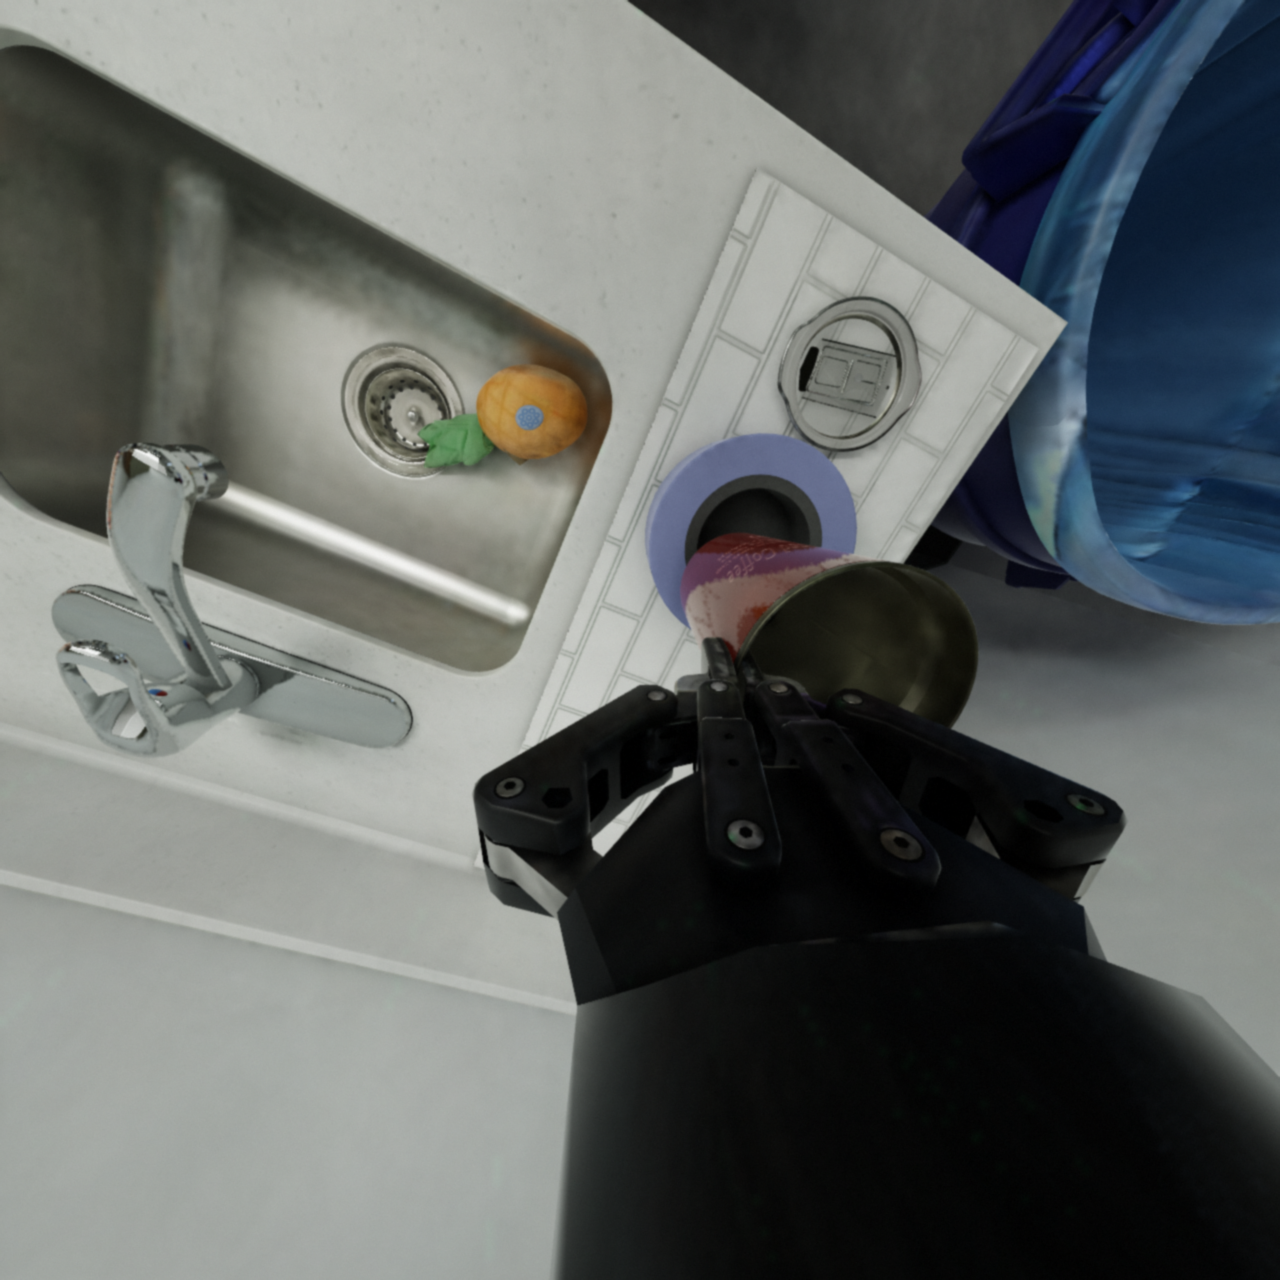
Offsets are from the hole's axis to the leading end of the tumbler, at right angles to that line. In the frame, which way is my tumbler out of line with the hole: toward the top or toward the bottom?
bottom

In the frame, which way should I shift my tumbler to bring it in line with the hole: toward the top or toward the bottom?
top

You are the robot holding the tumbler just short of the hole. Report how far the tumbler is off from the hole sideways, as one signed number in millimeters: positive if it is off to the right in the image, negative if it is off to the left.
-15.5 mm

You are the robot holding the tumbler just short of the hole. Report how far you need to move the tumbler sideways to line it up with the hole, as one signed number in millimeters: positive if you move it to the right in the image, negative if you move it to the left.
+15.5 mm

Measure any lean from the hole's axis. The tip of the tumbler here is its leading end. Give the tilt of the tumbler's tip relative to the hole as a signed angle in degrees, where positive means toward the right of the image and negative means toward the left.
-2.9°

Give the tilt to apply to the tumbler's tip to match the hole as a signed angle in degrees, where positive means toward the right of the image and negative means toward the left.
+2.9°

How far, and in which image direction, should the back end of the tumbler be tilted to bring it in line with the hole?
2.9° to the left
